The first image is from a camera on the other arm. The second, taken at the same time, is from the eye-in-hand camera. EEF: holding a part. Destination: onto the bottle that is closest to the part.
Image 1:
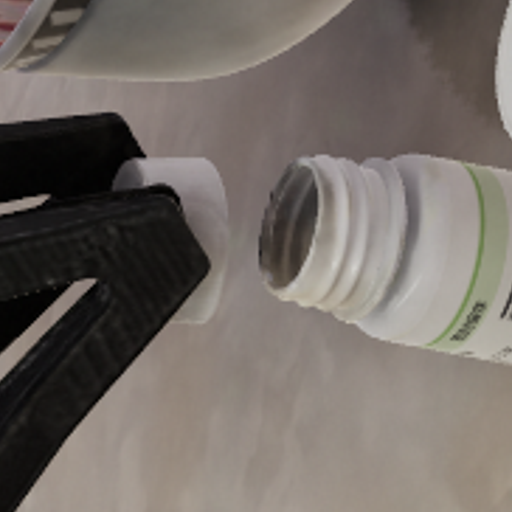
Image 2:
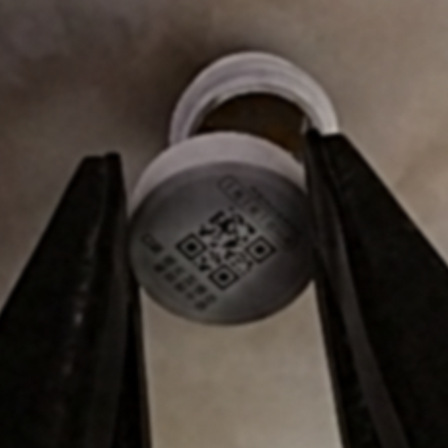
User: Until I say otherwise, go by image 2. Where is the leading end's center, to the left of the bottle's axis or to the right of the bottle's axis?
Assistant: left
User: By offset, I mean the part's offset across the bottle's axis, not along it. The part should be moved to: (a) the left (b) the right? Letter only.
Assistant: b
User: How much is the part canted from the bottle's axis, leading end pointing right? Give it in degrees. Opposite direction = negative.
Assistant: -2
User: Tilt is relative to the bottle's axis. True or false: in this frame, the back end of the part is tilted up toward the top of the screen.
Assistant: False
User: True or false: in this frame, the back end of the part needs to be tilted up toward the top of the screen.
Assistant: True
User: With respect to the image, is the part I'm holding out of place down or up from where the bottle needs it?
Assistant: down
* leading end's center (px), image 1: (202, 241)
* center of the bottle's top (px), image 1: (288, 226)
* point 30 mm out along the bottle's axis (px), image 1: (92, 189)
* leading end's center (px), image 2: (224, 216)
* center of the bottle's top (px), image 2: (256, 153)
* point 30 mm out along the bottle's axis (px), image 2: (262, 192)
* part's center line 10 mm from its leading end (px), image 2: (225, 244)
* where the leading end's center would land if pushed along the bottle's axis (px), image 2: (225, 202)
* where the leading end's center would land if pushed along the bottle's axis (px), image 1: (262, 252)
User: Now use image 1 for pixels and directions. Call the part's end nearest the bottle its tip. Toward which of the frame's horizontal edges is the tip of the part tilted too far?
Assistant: Toward the top edge
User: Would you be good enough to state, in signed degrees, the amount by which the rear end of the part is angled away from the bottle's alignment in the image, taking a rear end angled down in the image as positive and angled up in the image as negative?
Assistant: +9°
